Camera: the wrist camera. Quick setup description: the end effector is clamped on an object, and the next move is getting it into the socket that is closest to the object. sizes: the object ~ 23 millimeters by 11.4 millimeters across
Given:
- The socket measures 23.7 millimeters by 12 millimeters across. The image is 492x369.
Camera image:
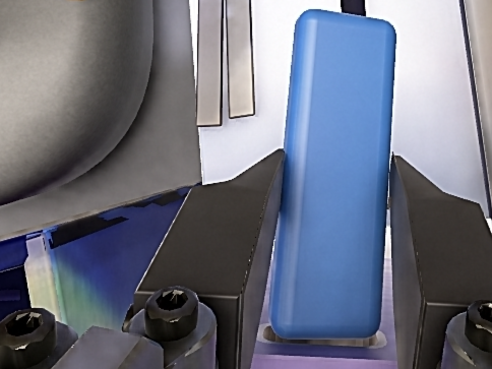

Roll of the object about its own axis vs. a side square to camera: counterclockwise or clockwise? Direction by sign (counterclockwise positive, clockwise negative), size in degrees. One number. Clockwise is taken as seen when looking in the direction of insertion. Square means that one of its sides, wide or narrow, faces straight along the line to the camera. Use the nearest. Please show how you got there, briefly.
Across its leading end, its midline runs from (272, 337) to (372, 335)
Square to the camera, that would run from (272, 333) to (375, 339)
So it's rolled about 14° counterclockwise
Final answer: 14
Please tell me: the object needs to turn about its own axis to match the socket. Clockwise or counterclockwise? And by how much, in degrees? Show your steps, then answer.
Across its leading end, its midline runs from (272, 337) to (372, 335)
Matched to the socket, that would run from (272, 334) to (374, 338)
So it's rolled about 12° counterclockwise
Final answer: 12° clockwise
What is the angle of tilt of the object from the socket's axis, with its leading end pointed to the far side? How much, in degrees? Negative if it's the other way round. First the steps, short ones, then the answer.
If it were straight, the object would be seen about 73° from end-on
It's seen about 75° from end-on
Its tail end leans 75 - 73 = 2° to the far side, so its leading end points to the near side
Final answer: -2
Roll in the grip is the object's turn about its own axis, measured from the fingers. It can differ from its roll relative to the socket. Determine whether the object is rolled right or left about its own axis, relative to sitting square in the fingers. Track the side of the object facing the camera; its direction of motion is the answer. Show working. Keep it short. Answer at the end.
Across its leading end, its midline runs from (272, 337) to (372, 335)
Square in the fingers, that would run from (272, 334) to (374, 339)
So it's rolled about 13° right
Final answer: right
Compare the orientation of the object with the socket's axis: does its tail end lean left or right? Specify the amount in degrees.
0°
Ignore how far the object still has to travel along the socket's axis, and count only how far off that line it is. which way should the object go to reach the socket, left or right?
left
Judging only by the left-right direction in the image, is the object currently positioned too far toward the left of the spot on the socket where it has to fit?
No
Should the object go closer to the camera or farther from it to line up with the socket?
Farther
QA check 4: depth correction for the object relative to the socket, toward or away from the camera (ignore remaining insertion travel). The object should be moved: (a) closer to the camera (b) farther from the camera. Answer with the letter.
b
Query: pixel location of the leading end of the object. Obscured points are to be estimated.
(323, 336)
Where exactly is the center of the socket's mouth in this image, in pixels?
(320, 334)
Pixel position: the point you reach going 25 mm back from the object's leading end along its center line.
(333, 210)
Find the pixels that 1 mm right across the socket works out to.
4.8
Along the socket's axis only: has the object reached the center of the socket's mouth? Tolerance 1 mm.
yes
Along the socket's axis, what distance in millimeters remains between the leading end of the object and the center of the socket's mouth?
0.3 mm
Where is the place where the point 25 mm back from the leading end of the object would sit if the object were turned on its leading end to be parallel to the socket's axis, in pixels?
(334, 210)
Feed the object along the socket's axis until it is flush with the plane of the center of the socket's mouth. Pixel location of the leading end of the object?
(323, 338)
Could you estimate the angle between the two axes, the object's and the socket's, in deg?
1
